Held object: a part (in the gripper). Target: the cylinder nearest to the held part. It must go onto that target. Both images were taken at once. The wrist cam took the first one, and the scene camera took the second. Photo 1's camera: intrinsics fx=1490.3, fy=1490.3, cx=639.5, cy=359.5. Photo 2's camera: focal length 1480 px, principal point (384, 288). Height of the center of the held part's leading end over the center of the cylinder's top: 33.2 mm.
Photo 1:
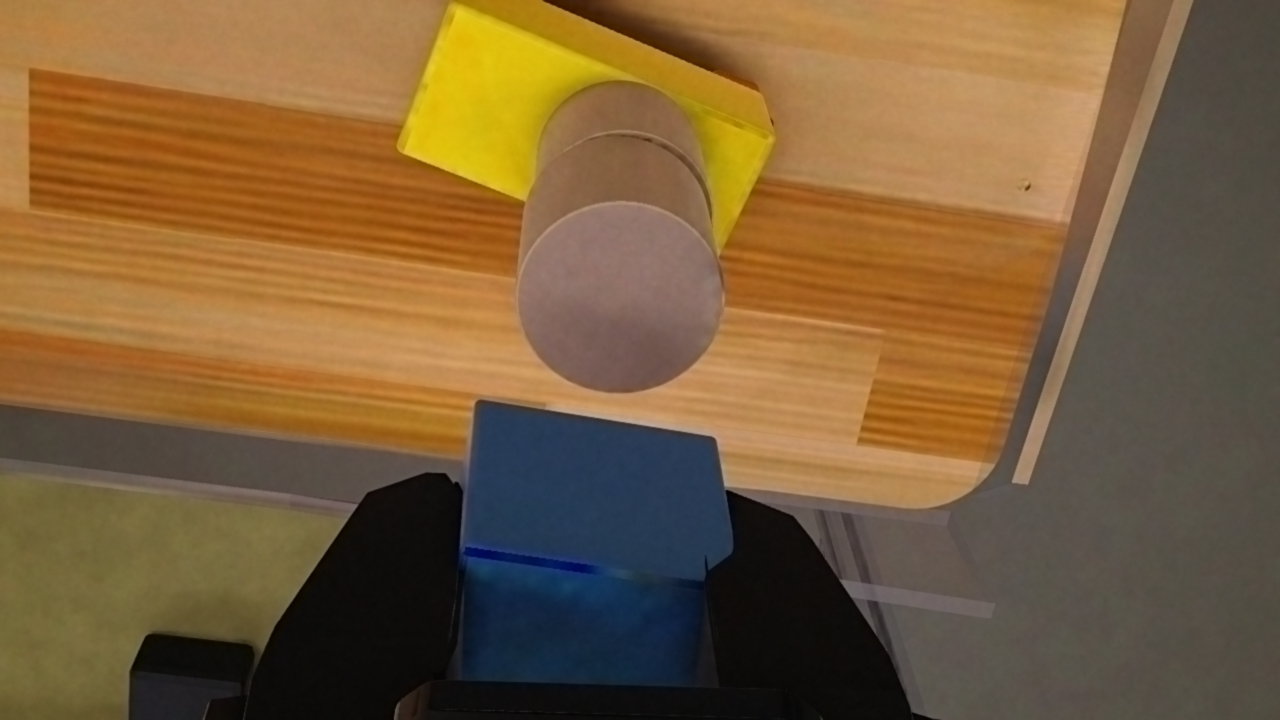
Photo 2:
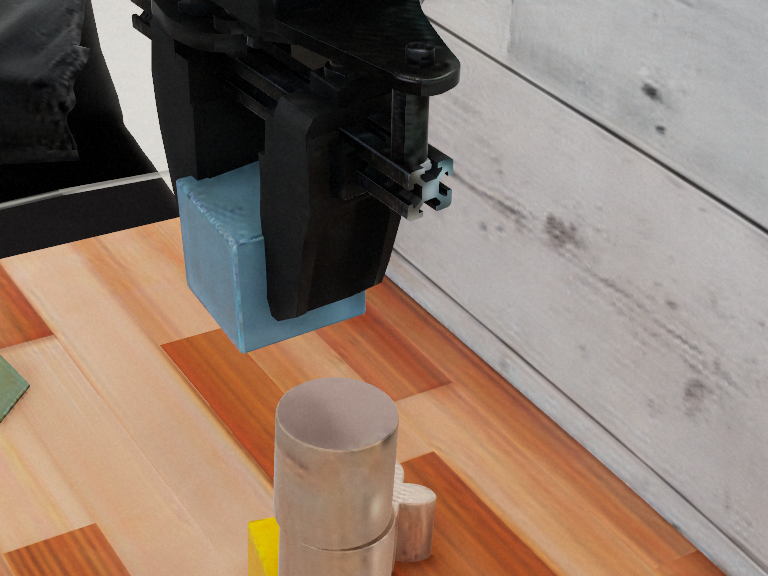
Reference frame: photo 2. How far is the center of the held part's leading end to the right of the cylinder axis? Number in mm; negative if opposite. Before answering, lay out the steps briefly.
Leading end at (275, 300), cylinder at (337, 412)
Gap along the axis ≈ 33.2 mm
Pushed straight on, it lands at (272, 420)
Its miss has a component of 64.8 px to the left
Scale that way ≈ 4.28 px/mm
Offset = 64.8 / 4.28 = 15.1 mm
Final answer: -15.1
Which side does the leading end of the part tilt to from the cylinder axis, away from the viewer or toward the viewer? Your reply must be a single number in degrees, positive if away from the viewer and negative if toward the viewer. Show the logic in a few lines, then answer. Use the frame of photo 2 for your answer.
Leading end at (275, 300)
10 mm back along its center line: (273, 263)
If it were straight, that would be at (276, 261)
The difference has a component of 1.4 px toward the viewer
At about 2.4 px/mm, that's 1.4 / 2.4 = 0.6 mm
Its rear end leans asin(0.6 / 10) = 3° that way, so its leading end points away from the viewer
Final answer: 3
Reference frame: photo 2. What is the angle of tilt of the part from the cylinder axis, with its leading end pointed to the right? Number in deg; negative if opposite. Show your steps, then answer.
Leading end at (275, 300)
10 mm back along its center line: (273, 263)
If it were straight, that would be at (276, 261)
The difference has a component of 2.8 px to the left
At about 4.62 px/mm, that's 2.8 / 4.62 = 0.6 mm
Its rear end leans asin(0.6 / 10) = 3° that way, so its leading end points to the right
Final answer: 3
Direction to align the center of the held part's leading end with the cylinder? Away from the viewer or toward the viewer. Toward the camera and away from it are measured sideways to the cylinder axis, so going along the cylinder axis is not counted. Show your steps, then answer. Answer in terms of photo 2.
Photo 2: leading end at (275, 300), cylinder at (337, 412)
Photo 1: leading end at (572, 517), cylinder at (620, 301)
Let g be the gap along the axis, d the offset away from photo 2's camera, and s the offset to the right in photo 2
s ≈ -15.2 mm
In photo 2 it looks 23.8 mm out along the axis: 0.8 g + 0.6 d + 0.02 s = 23.8
In photo 1 it looks 25.9 mm out along the axis: 0.4 g - 0.63 d - 0.67 s = 25.9
Solving: g = 33.1 mm, d = -3.9 mm
Final answer: Away
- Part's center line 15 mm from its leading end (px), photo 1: (573, 596)
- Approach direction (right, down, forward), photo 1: [-0.04, -0.43, 0.90]
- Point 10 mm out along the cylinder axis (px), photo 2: (339, 377)
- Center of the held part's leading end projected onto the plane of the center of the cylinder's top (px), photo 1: (574, 394)
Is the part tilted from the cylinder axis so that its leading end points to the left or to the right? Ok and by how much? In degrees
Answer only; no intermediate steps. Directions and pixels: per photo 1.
0 degrees
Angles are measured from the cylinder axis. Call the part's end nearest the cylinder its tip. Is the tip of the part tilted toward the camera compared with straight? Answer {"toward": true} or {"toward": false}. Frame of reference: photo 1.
{"toward": true}
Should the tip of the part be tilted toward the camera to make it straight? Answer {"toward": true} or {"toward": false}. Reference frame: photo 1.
{"toward": false}
